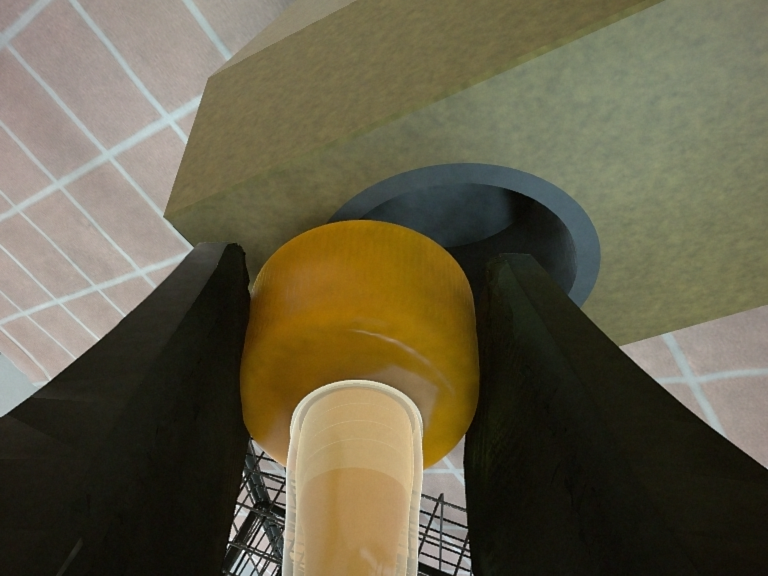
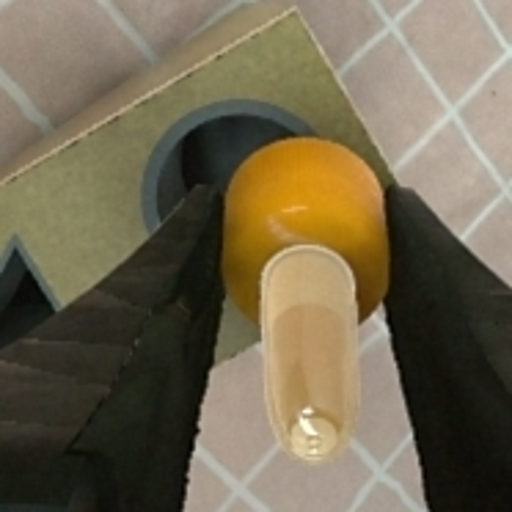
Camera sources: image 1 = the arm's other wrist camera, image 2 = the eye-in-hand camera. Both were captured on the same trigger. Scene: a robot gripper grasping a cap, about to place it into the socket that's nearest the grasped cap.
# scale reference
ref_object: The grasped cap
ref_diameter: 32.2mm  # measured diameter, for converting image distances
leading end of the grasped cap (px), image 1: (362, 312)
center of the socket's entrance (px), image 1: (453, 279)
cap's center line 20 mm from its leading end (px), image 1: (356, 411)
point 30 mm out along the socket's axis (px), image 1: (470, 458)
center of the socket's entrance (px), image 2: (241, 198)
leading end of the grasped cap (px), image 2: (304, 207)
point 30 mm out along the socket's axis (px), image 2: (222, 265)
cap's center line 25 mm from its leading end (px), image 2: (309, 296)
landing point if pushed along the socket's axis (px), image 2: (303, 195)
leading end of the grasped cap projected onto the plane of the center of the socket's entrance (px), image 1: (363, 279)
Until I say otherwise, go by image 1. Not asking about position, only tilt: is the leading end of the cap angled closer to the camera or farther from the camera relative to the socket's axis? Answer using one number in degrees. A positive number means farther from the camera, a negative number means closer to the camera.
12.6
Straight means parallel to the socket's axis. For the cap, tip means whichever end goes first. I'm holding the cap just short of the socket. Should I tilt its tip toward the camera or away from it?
Toward the camera.
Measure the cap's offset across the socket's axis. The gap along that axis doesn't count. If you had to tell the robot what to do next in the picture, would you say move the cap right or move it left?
I'd say move it right.
